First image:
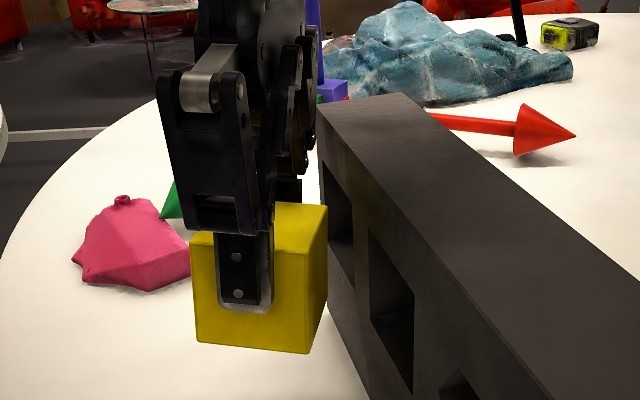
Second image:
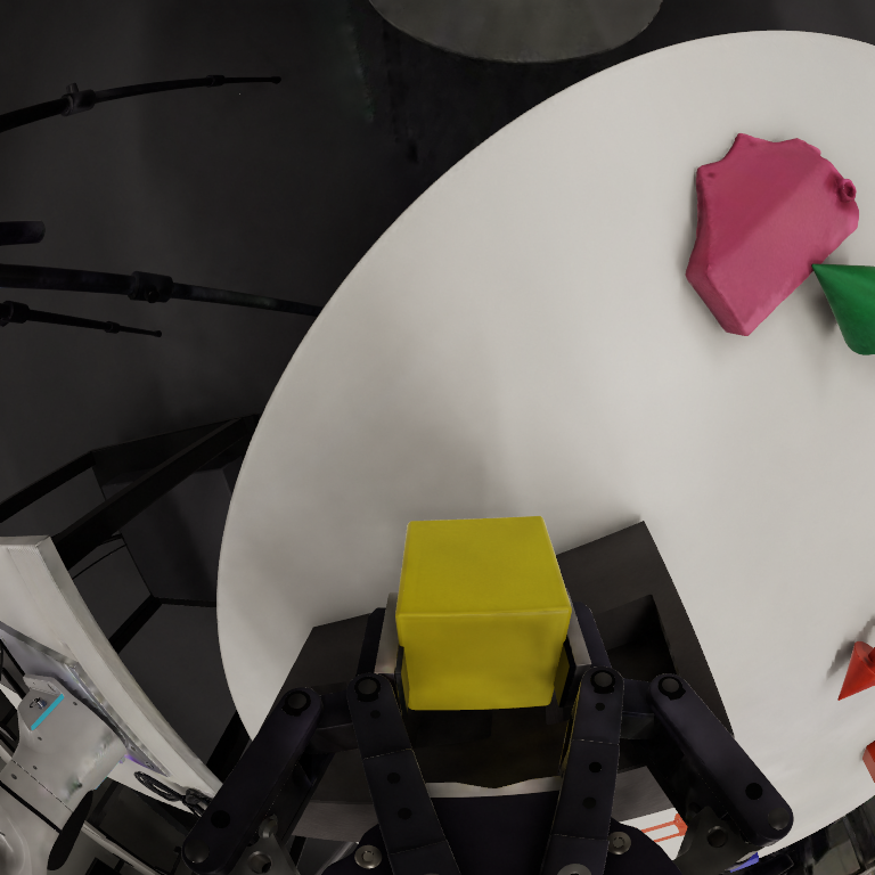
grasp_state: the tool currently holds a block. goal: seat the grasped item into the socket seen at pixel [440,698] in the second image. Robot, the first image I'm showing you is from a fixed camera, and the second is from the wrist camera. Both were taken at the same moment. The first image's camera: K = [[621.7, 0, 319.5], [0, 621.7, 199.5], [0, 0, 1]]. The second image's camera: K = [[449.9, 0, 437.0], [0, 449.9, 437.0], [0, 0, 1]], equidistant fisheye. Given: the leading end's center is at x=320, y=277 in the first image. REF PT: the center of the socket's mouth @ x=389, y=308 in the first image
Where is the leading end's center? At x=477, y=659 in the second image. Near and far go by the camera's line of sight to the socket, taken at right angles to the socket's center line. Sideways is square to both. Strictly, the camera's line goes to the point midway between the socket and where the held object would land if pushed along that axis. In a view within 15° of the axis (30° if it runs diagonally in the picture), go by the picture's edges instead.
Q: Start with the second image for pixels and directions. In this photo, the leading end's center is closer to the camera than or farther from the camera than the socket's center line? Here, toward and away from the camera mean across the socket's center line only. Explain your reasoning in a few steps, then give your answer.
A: The second image: leading end at x=477, y=659, socket at x=440, y=698
The first image: leading end at x=320, y=277, socket at x=389, y=308
Let g be the gap along the axis, d the offset away from the second image's camera, and s the offset to the right in the second image
s ≈ 21.9 mm
In the second image it looks 3.5 mm out along the axis: 0.73 g + 0.68 d - 0.05 s = 3.5
In the first image it looks -19.7 mm across the axis (down is positive): 0.99 d - 0.14 s = -19.7
Solving: g = 21.9 mm, d = -16.8 mm
Answer: Closer
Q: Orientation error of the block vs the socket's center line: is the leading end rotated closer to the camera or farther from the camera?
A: Farther
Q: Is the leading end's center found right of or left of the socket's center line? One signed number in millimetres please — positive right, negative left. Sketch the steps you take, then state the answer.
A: Leading end at x=477, y=659, socket at x=440, y=698
Gap along the axis ≈ 21.8 mm
Pushed straight in, it lands at x=499, y=690
Its miss has a component of 51.6 px right
Scale that way ≈ 2.36 px/mm
Offset = 51.6 / 2.36 = 21.9 mm
Answer: 21.9
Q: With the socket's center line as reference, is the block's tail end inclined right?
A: Yes
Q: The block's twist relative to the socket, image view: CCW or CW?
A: CCW
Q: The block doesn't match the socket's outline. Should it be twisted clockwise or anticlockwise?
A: clockwise
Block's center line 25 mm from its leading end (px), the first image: x=265, y=272
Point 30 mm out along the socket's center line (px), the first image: x=319, y=324
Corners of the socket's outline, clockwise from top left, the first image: x=367, y=225, x=415, y=294, x=412, y=398, x=369, y=319
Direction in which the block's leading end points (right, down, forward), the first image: [0.98, 0.08, -0.16]
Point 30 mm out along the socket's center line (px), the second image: x=406, y=656
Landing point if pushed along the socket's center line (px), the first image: x=367, y=267
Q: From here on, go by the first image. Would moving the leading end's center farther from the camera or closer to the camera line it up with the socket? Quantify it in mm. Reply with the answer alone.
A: 20.1 mm closer
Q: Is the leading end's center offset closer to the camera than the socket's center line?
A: No
